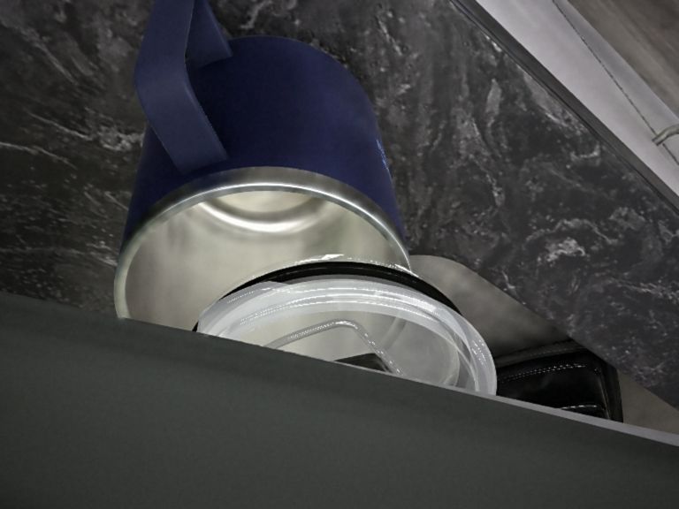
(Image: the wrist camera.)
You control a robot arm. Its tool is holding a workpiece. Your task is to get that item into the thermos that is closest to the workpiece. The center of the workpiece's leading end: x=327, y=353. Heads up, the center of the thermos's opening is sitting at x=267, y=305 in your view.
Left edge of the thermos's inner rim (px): x=125, y=314
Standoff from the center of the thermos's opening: 15.0 mm
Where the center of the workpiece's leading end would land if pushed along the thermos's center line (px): x=324, y=317
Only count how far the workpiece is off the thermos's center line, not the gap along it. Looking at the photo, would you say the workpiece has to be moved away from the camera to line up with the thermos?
No
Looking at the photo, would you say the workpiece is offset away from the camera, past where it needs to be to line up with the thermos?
Yes
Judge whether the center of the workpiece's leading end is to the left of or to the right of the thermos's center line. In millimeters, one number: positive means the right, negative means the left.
+17.0
